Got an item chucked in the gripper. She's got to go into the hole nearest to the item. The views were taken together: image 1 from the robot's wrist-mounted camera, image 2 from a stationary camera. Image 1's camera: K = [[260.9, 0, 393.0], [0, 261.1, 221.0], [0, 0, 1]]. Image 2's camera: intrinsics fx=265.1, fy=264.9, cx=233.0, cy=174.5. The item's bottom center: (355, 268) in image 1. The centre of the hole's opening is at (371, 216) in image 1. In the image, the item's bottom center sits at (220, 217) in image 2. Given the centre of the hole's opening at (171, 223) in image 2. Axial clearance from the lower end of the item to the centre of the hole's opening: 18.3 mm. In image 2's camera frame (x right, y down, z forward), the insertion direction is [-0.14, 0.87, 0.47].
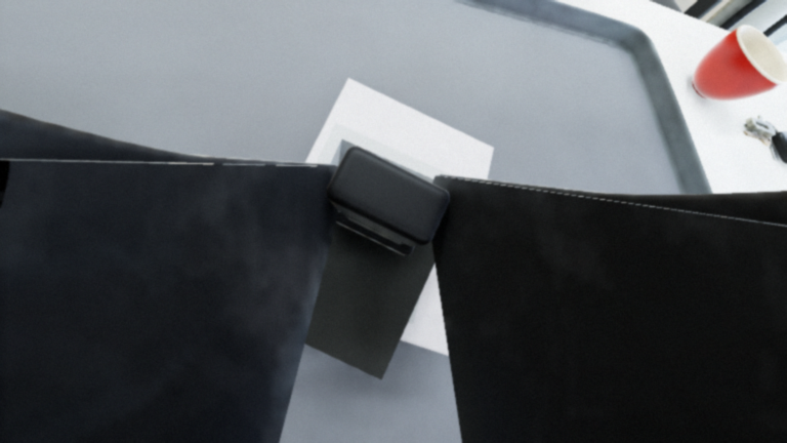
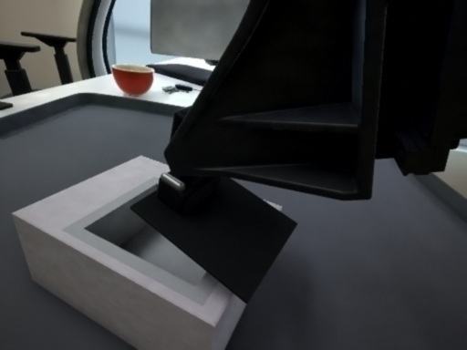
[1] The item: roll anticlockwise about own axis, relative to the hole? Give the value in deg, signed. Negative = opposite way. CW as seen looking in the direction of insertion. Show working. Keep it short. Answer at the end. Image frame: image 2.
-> Across its bottom, its midline runs from (172, 182) to (275, 258)
Matched to the hole, that would run from (167, 185) to (278, 253)
So it's rolled about 6° clockwise
Final answer: -6
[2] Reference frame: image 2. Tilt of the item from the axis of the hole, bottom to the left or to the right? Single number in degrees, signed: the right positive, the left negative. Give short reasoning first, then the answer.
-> Bottom at (220, 217)
20 mm back along its center line: (230, 192)
If it were straight, that would be at (224, 186)
The difference has a component of 5.4 px to the right
At about 1.99 px/mm, that's 5.4 / 1.99 = 2.7 mm
Its back end leans asin(2.7 / 20) = 8° that way, so its bottom points to the left
Final answer: -8
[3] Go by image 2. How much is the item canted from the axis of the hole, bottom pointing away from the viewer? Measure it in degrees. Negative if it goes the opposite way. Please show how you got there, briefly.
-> If it were straight, the item would be seen about 53° from end-on
It's seen about 42° from end-on
Its back end leans 53 - 42 = 11° toward the viewer, so its bottom points away from the viewer
Final answer: 11
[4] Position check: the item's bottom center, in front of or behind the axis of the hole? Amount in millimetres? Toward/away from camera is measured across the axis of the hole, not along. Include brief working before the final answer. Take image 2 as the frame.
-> Image 2: bottom at (220, 217), hole at (171, 223)
Image 1: bottom at (355, 268), hole at (371, 216)
Let g be the gap along the axis, d the offset away from image 2's camera, and s the offset to the right in image 2
s ≈ 27.3 mm
In image 2 it looks 2.7 mm out along the axis: 0.78 g + 0.63 d - 0.07 s = 2.7
In image 1 it looks 6.3 mm across the axis (right is positive): 0.75 d + 0.66 s = 6.3
Solving: g = 18.5 mm, d = -15.6 mm
Final answer: In front, 15.6 mm
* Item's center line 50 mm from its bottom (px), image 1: (342, 283)
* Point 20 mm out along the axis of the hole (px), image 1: (379, 204)
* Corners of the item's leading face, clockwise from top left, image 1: (331, 166), (450, 225), (381, 378), (249, 315)
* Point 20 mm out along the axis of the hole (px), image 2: (172, 195)
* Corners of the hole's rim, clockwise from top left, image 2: (83, 228), (156, 183), (245, 218), (195, 286)
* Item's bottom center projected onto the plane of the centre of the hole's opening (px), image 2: (216, 243)
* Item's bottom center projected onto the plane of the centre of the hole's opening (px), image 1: (350, 272)
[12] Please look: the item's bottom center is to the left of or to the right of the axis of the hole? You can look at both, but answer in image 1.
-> Left
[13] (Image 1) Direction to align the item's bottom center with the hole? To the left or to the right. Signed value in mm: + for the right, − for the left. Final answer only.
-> 9.8
